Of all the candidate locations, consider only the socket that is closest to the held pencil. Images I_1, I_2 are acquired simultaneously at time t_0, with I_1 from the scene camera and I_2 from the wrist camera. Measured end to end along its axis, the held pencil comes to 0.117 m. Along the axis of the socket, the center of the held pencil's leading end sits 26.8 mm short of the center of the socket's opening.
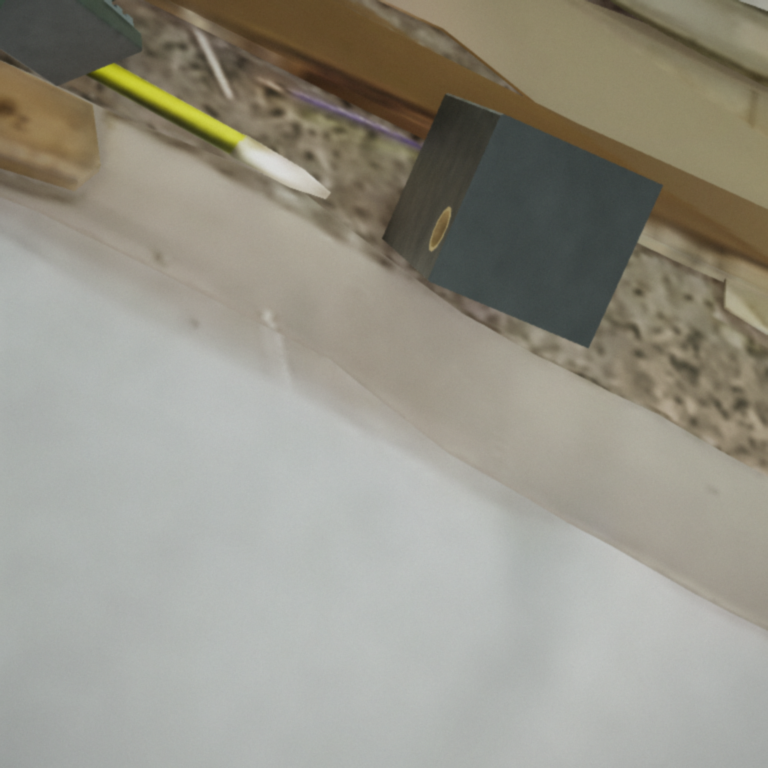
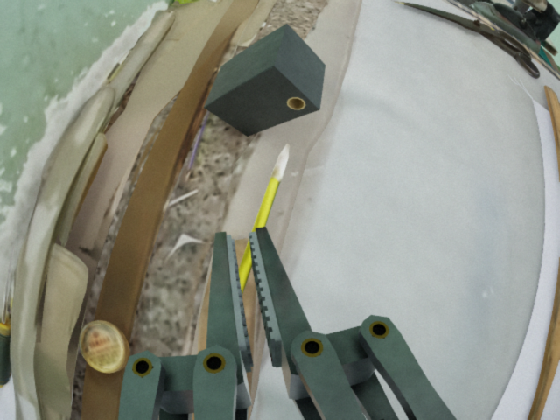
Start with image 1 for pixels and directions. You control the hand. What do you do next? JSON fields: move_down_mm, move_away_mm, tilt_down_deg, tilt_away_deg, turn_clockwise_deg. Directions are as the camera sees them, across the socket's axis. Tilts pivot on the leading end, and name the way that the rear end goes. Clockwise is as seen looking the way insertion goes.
{"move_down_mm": -3.1, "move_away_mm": -3.8, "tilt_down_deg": 6, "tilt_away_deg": -4, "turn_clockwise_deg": 0}
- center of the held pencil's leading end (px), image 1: (328, 195)
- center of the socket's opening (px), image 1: (440, 229)
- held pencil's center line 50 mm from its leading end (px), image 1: (137, 89)
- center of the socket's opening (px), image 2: (296, 103)
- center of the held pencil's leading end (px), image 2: (287, 144)
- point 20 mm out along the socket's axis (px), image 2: (291, 130)
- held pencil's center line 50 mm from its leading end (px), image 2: (259, 226)
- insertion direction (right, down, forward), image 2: [0.17, -0.94, 0.30]
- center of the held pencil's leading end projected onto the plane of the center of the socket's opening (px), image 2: (294, 108)
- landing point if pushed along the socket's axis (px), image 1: (431, 239)
